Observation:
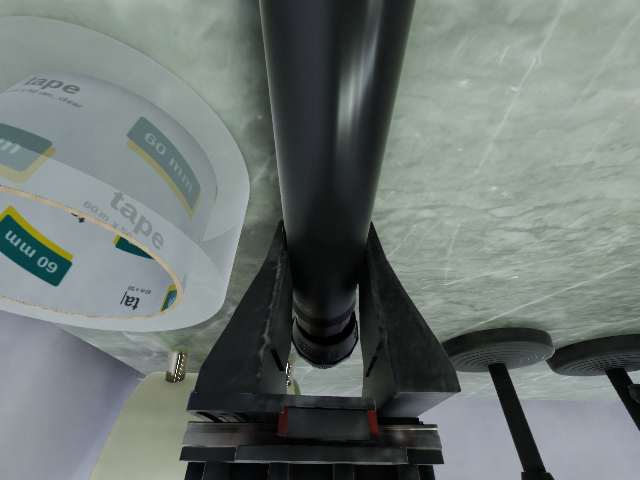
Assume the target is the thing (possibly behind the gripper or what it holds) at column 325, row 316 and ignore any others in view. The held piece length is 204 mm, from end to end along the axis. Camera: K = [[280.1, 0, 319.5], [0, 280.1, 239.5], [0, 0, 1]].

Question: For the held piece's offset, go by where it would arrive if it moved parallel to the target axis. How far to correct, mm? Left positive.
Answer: -2.2 mm
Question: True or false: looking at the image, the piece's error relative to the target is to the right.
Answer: False
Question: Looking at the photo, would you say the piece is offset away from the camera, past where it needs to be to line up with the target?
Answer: Yes
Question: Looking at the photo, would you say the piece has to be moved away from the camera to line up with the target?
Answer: No
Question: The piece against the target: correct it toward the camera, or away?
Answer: toward the camera
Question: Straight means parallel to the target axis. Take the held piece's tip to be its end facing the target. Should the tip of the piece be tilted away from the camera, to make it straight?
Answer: No
